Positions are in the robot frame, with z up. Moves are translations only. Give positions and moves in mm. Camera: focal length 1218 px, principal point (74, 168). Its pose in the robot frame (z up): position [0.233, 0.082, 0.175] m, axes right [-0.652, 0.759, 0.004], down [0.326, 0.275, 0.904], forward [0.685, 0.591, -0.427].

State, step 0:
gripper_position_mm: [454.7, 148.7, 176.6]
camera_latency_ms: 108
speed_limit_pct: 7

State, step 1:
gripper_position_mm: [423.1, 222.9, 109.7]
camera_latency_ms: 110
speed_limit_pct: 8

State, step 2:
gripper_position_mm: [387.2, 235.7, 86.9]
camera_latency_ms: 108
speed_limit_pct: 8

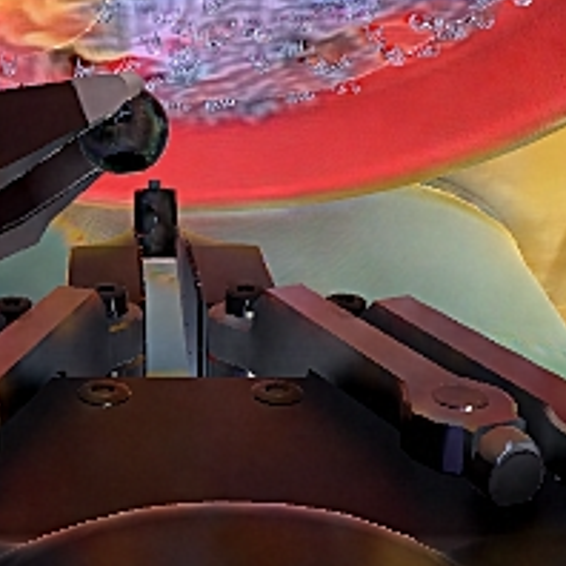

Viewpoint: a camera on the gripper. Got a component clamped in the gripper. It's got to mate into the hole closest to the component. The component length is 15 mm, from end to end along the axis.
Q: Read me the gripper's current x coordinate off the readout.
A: 387.2
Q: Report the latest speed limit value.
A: 8%
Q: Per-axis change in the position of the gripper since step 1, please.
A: [-35.9, 12.8, -22.8]
